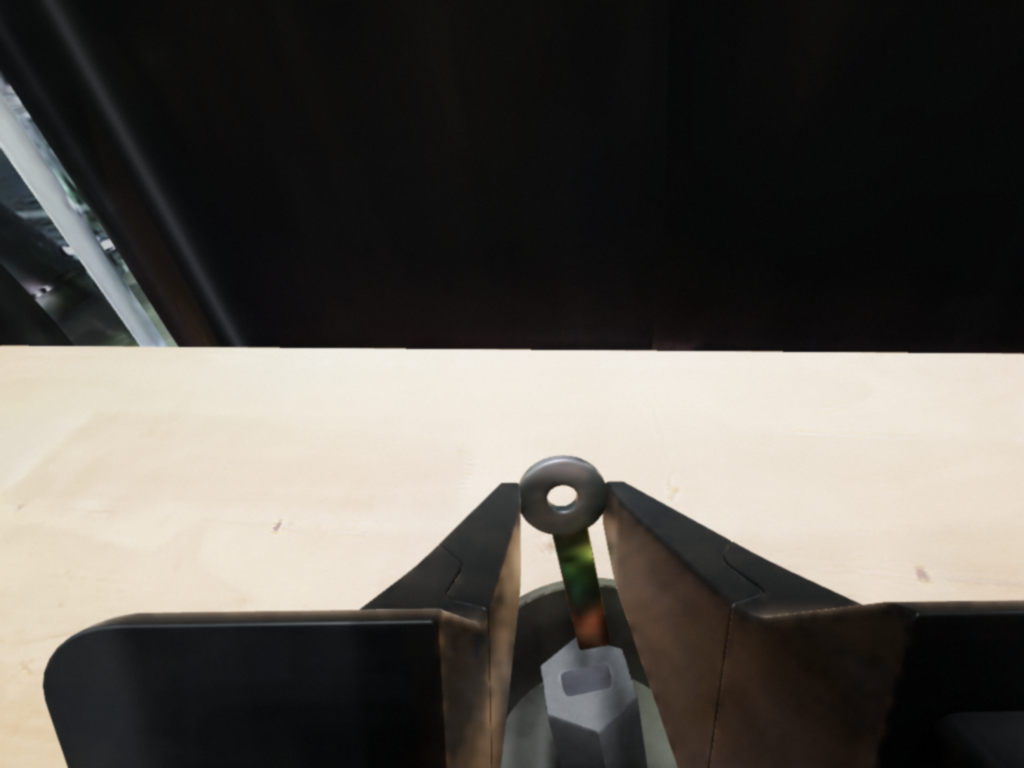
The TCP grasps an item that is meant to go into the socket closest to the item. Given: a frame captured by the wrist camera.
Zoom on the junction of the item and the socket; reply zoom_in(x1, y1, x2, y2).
zoom_in(520, 538, 750, 768)
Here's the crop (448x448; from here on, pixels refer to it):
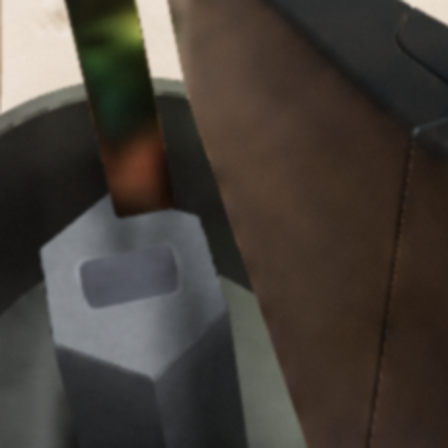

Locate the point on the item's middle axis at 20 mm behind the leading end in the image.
[119, 94]

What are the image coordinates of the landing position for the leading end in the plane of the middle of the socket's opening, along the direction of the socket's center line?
[162, 303]

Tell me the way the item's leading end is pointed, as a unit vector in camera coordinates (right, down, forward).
[0.22, 0.91, 0.36]

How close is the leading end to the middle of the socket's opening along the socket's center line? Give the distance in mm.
18.5 mm

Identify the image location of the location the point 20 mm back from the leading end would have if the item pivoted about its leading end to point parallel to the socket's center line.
[125, 99]

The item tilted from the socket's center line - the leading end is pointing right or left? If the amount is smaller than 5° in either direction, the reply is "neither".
neither

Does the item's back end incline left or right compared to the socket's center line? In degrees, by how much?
1° left

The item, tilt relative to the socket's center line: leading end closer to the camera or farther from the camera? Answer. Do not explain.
closer

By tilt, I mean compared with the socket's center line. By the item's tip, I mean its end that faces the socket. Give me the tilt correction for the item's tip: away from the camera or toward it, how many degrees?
Away from the camera, 2°

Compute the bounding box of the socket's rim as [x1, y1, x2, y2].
[79, 245, 177, 308]

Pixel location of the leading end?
[145, 211]

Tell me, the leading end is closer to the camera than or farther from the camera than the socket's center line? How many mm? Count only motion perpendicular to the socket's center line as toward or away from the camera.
4.6 mm closer

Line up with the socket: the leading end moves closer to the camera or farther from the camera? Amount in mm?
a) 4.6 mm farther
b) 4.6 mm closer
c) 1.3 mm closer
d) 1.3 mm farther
a

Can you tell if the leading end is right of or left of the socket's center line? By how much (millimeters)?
3.9 mm right

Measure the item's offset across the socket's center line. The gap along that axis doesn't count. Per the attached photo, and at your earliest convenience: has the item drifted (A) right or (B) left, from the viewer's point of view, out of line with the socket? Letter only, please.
A

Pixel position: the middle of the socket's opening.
[129, 276]
